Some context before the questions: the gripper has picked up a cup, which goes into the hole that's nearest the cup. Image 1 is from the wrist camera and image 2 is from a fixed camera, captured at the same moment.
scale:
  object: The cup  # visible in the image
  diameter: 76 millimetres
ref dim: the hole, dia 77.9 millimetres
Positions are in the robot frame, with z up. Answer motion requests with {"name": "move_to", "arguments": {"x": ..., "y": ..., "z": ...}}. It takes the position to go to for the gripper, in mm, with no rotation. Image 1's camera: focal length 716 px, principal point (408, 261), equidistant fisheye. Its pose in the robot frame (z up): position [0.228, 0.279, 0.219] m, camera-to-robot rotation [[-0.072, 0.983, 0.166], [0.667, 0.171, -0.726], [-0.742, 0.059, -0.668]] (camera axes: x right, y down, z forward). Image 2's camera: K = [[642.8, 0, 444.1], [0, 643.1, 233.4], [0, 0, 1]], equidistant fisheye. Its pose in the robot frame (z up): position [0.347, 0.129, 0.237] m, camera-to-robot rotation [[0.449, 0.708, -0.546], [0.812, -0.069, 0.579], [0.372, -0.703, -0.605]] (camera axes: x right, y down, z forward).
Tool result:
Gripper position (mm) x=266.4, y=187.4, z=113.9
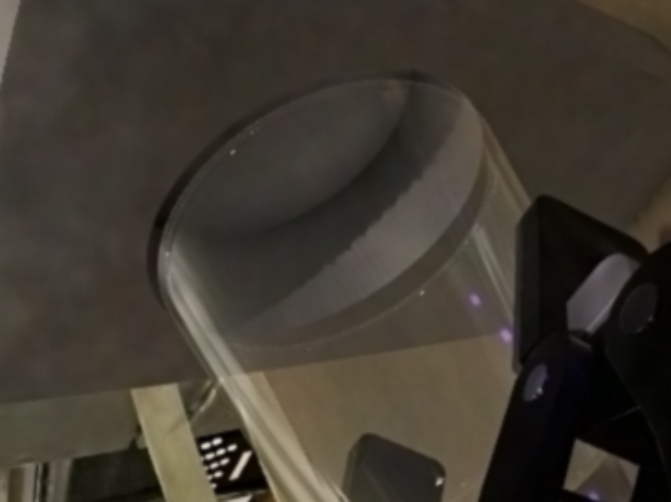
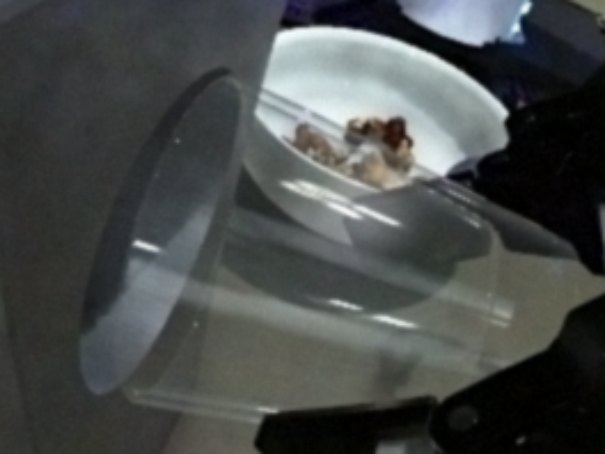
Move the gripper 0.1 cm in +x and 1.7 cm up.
{"name": "move_to", "arguments": {"x": 267.4, "y": 187.4, "z": 130.9}}

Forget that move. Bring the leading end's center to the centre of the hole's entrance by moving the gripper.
{"name": "move_to", "arguments": {"x": 264.1, "y": 183.1, "z": 114.0}}
